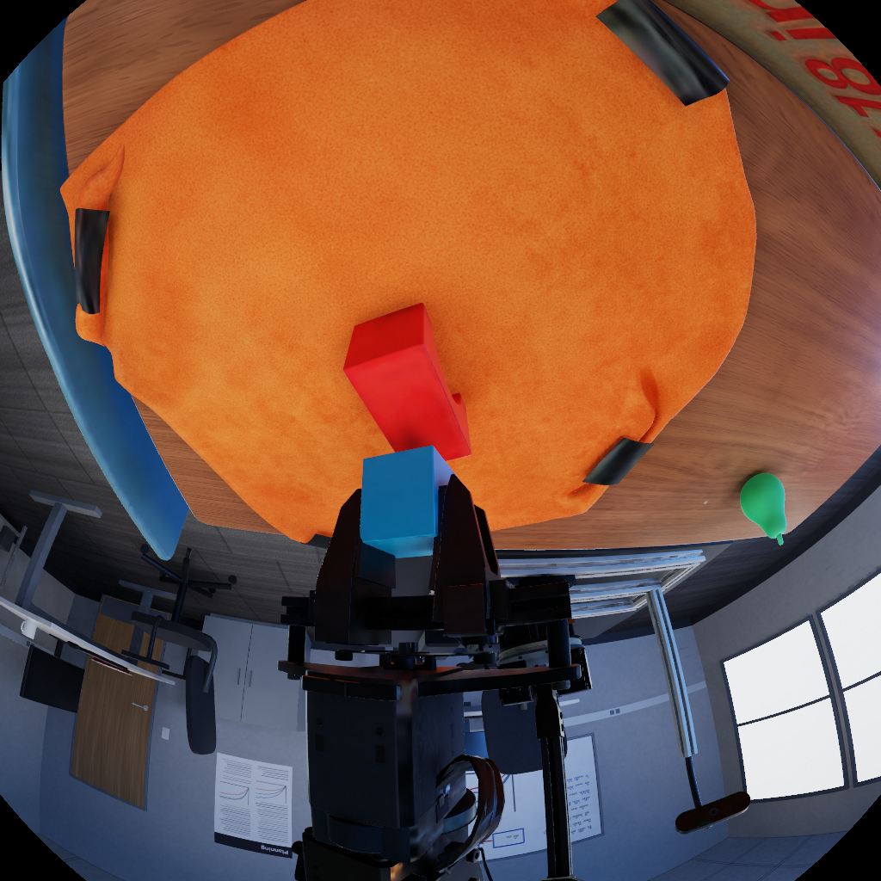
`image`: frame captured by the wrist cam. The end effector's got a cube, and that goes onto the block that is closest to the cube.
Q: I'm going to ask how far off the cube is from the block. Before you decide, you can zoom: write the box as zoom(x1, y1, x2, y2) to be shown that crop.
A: zoom(220, 300, 530, 610)
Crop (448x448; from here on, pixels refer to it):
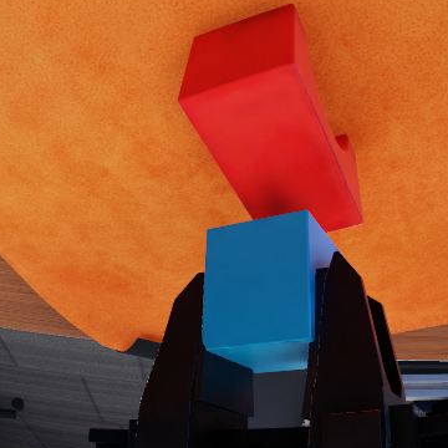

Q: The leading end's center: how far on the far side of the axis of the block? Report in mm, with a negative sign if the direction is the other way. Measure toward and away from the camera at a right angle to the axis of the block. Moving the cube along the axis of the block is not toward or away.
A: 11.1

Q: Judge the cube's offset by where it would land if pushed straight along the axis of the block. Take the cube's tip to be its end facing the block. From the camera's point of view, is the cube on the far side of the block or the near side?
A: The far side

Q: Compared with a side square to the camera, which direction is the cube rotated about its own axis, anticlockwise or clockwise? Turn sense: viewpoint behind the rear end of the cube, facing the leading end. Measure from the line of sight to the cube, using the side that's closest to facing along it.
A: anticlockwise

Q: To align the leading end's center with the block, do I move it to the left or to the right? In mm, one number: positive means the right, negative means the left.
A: 0.1

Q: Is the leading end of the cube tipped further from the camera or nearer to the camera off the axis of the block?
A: nearer

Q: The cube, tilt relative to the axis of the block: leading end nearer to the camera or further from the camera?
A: nearer
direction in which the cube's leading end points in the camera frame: [-0.03, -0.89, 0.46]

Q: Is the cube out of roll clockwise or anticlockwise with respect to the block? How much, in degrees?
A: 0 degrees
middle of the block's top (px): (279,169)
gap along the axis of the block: 15.0 mm

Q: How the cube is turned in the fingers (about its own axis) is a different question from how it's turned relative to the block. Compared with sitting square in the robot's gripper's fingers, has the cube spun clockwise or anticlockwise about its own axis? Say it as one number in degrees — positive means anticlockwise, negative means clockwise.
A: -1
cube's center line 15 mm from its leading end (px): (278,300)
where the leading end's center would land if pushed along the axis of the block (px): (278,199)

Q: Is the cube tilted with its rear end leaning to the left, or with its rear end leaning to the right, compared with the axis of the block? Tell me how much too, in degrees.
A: 1 degree right
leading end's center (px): (278,243)
